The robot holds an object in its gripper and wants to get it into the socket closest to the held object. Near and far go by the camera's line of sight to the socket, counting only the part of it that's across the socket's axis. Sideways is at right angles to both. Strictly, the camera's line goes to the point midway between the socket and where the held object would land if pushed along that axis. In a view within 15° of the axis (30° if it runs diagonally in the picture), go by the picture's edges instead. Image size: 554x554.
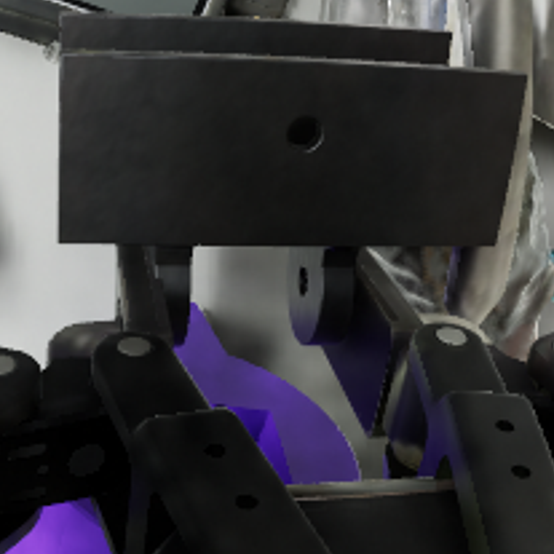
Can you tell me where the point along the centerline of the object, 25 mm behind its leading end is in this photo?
x=251, y=217

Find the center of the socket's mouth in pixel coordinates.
x=200, y=438

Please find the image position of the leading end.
x=236, y=337

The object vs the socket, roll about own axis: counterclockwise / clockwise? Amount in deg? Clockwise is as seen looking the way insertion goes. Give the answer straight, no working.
0°

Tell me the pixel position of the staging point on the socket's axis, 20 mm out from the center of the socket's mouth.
x=227, y=362

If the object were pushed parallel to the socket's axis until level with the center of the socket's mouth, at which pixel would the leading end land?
x=196, y=449

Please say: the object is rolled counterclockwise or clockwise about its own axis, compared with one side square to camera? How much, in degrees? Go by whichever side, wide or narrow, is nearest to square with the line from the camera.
counterclockwise, 14°

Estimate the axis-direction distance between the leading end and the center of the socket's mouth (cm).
2.87 cm

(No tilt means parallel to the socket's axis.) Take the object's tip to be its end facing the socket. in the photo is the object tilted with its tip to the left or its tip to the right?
right

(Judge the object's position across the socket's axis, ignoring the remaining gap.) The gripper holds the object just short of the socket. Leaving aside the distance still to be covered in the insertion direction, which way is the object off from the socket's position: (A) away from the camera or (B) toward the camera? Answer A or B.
B

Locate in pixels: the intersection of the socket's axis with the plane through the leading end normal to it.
x=239, y=327

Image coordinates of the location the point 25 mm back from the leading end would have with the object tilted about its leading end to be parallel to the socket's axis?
x=274, y=221

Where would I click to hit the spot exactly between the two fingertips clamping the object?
x=238, y=279
